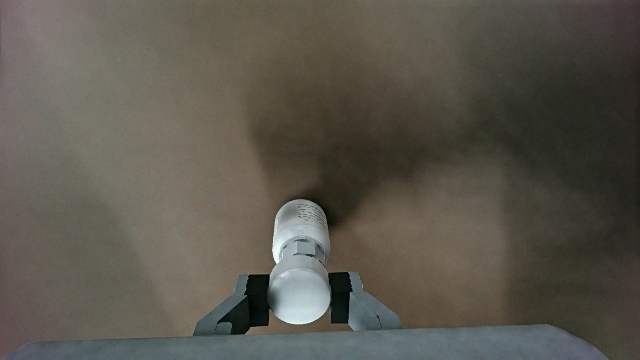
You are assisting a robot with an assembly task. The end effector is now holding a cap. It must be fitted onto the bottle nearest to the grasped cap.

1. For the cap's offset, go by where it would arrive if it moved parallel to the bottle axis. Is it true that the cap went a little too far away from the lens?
No
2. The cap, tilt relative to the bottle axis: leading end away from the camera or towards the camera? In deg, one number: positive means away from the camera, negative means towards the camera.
+7
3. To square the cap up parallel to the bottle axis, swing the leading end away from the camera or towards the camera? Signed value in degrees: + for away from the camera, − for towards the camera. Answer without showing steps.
-7
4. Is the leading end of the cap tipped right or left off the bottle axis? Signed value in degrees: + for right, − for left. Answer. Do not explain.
0
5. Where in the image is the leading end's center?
(299, 281)
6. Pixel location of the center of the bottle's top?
(302, 271)
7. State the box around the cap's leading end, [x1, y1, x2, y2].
[269, 254, 328, 307]
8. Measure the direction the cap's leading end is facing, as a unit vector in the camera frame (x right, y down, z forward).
[-0.05, -0.29, 0.96]
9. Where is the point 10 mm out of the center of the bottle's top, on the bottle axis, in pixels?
(302, 284)
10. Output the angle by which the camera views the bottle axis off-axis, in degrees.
38°
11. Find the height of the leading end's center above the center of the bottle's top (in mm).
10.3 mm
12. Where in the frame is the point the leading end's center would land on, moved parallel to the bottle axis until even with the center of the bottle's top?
(299, 268)
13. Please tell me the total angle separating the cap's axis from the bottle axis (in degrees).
7°
